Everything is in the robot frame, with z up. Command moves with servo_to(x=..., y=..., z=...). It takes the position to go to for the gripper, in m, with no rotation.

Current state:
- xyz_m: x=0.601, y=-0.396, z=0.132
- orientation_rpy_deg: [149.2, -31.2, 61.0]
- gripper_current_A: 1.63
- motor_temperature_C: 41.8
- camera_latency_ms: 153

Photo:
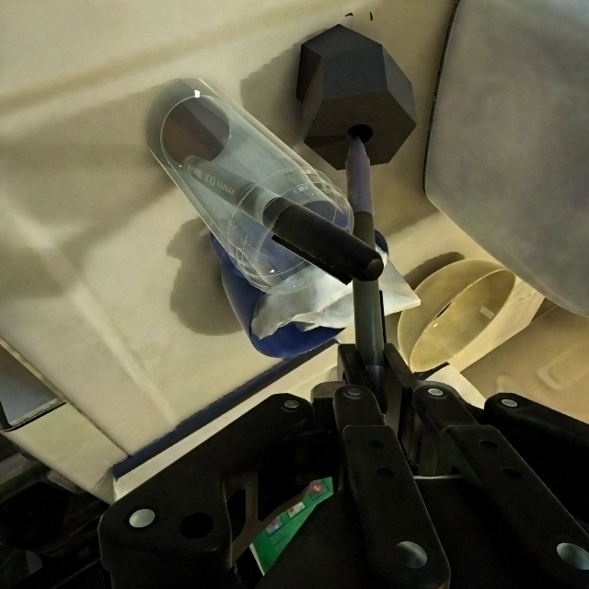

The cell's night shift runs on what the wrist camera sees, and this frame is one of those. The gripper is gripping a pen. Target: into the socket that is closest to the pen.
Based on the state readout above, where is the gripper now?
x=0.601, y=-0.396, z=0.132
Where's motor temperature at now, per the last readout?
41.8 C
